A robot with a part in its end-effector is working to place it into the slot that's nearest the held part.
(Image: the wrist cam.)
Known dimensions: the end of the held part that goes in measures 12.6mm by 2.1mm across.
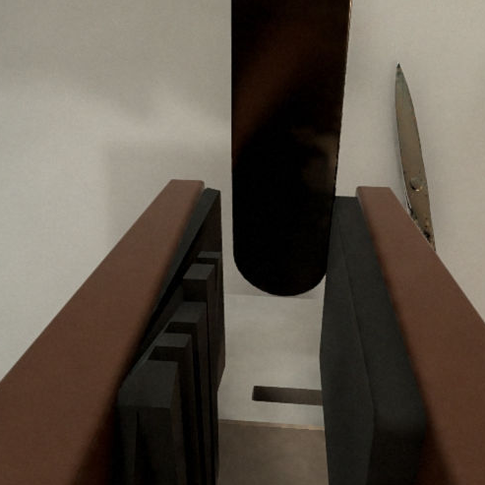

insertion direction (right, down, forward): [-0.04, 0.94, 0.33]
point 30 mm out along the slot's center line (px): [312, 203]
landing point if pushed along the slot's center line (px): [274, 395]
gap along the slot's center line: 17 mm
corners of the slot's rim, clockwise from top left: [253, 385], [346, 391], [348, 407], [250, 401]
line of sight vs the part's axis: 48.9 degrees
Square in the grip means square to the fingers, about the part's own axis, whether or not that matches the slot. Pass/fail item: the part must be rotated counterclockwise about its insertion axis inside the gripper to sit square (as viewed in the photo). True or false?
True
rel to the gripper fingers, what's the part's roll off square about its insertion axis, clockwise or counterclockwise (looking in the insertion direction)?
clockwise
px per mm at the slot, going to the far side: 4.4
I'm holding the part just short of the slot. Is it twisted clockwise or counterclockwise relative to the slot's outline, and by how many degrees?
Clockwise, 7.3 degrees.
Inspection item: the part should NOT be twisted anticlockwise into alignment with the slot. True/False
False
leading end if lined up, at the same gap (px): [306, 291]
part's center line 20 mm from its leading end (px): [285, 159]
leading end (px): [279, 290]
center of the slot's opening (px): [299, 396]
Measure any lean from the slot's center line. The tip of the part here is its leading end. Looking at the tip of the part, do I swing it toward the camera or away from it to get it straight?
Toward
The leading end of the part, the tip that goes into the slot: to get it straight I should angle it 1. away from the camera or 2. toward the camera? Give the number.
2
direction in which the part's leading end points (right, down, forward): [-0.03, 0.84, 0.55]
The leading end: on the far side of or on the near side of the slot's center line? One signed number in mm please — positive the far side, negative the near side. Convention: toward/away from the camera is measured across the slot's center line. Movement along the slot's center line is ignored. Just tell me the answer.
0
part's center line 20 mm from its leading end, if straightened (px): [286, 146]
